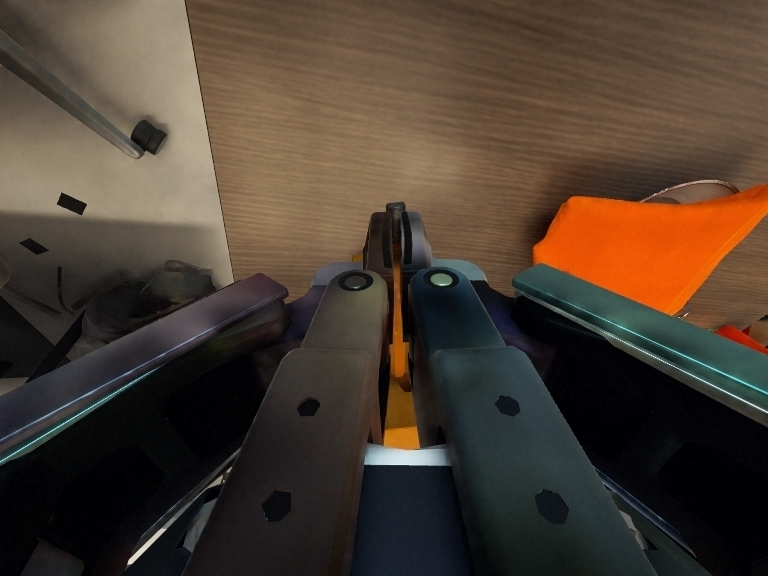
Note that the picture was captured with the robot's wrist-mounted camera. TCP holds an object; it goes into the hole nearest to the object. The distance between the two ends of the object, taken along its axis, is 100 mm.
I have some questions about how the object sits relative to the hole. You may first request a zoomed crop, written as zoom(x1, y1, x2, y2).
zoom(350, 320, 450, 420)
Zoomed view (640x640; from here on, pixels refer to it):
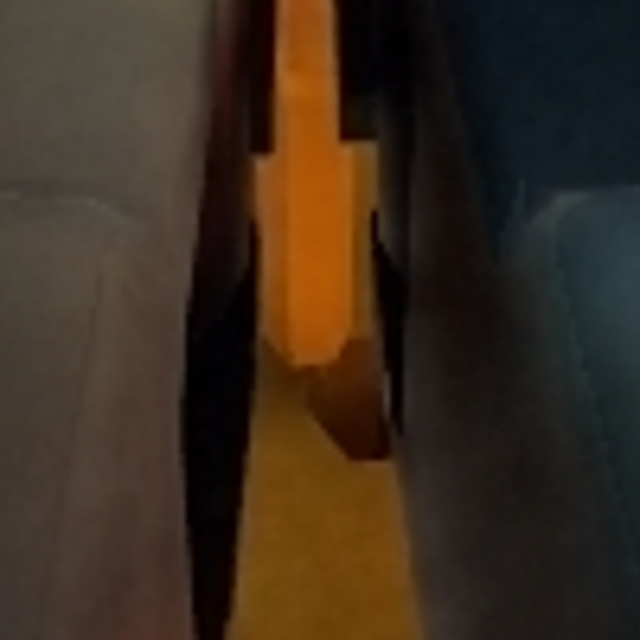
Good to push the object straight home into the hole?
No. Swing the object's back end 5 degrees right and 3 degrees away from the camera, pivoting on its leading end. Shift the object 6 mm right. Then push it straight in.
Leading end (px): (307,335)
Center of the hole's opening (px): (374,396)
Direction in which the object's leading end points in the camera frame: [0.04, 0.71, 0.70]
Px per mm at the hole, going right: 11.8
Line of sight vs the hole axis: 31 degrees
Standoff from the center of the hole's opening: 7 mm
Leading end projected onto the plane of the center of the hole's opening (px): (301,377)
